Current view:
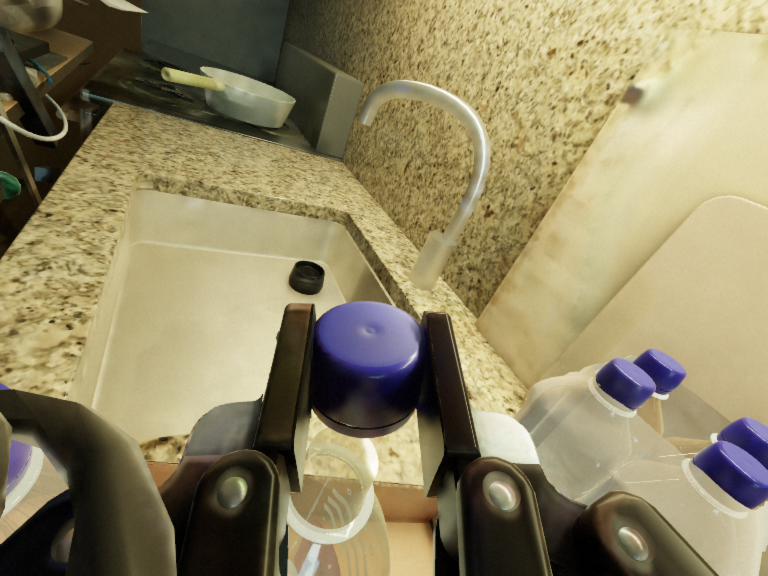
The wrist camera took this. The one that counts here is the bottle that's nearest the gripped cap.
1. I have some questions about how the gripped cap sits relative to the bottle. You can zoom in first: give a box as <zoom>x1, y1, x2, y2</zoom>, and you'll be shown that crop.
<zoom>200, 290, 430, 520</zoom>
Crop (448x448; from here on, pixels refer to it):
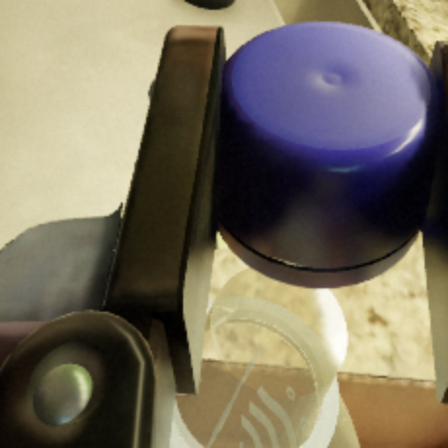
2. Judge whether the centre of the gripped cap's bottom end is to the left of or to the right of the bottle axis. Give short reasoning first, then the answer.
Leading end at [318, 199], bottle at [281, 324]
Gap along the axis ≈ 29.4 mm
Pushed straight on, it lands at [258, 320]
Its miss has a component of 21.2 px to the left
Scale that way ≈ 6.25 px/mm
Offset = 21.2 / 6.25 = 3.4 mm
So: Left
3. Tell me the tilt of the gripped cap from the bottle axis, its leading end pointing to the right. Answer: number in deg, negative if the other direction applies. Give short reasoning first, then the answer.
Leading end at [318, 199]
20 mm back along its center line: [331, 89]
If it were straight, that would be at [369, 94]
The difference has a component of 36.6 px to the left
At about 7.97 px/mm, that's 36.6 / 7.97 = 4.6 mm
Its top leans asin(4.6 / 20) = 13° that way, so its leading end points to the right
So: 13
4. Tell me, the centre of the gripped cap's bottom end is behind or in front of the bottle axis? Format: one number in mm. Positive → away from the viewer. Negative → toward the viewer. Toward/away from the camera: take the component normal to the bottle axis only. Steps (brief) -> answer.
Leading end at [318, 199], bottle at [281, 324]
Gap along the axis ≈ 29.4 mm
Pushed straight on, it lands at [258, 320]
Its miss has a component of 8.2 px toward the viewer
Scale that way ≈ 5.57 px/mm
Offset = 8.2 / 5.57 = 1.5 mm
So: -1.5
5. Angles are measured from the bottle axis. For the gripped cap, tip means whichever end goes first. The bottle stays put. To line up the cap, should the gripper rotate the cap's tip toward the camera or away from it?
Rotate the tip 5° toward the camera.
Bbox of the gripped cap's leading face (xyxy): [210, 126, 422, 293]
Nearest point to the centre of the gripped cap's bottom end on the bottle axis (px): [343, 204]
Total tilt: 14 deg
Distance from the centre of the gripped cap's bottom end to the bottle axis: 3.7 mm
